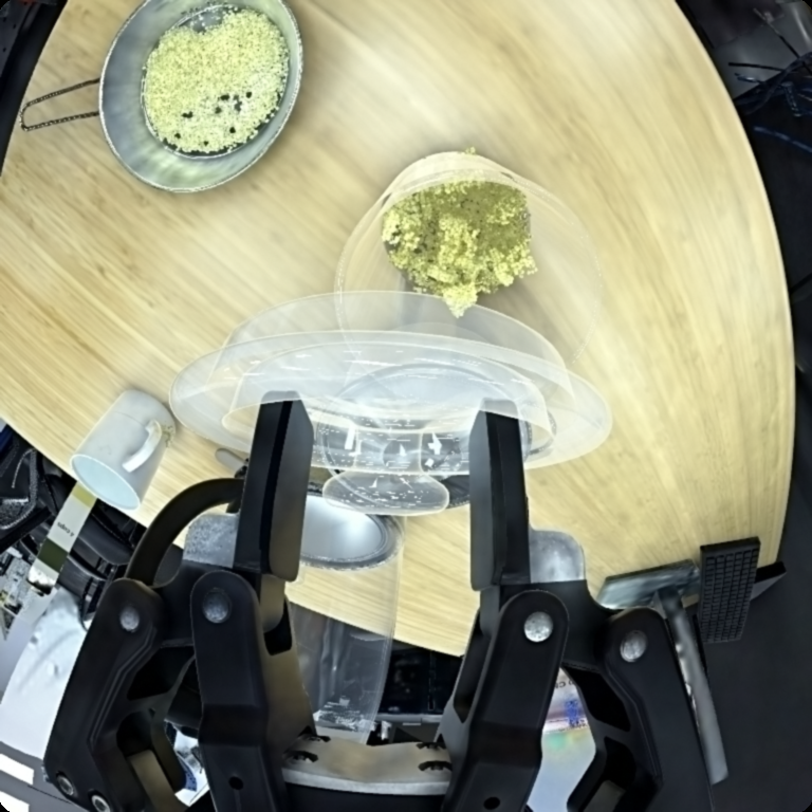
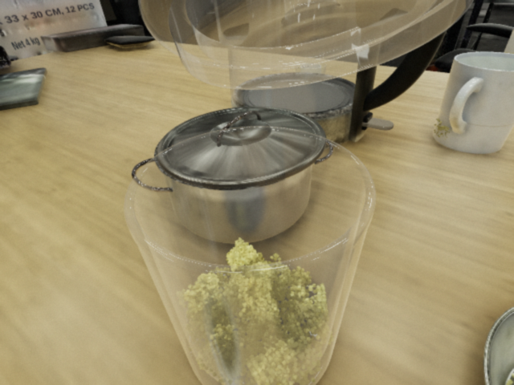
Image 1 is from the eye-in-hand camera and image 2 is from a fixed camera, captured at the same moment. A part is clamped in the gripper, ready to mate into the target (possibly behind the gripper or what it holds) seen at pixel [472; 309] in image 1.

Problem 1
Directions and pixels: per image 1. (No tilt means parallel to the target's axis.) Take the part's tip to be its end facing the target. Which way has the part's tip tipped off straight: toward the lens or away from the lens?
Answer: Toward the lens, by 31.6°.
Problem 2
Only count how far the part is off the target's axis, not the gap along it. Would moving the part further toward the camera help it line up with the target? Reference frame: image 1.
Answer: No
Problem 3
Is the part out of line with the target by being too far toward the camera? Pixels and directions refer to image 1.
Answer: Yes
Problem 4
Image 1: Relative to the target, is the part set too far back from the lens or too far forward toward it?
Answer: Too far forward toward the lens, 3 mm.
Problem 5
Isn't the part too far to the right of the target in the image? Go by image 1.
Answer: No
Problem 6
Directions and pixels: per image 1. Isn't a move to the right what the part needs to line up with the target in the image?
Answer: Yes
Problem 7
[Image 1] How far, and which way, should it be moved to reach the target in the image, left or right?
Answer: 21 mm right
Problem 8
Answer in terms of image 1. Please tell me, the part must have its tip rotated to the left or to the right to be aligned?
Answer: To the left.
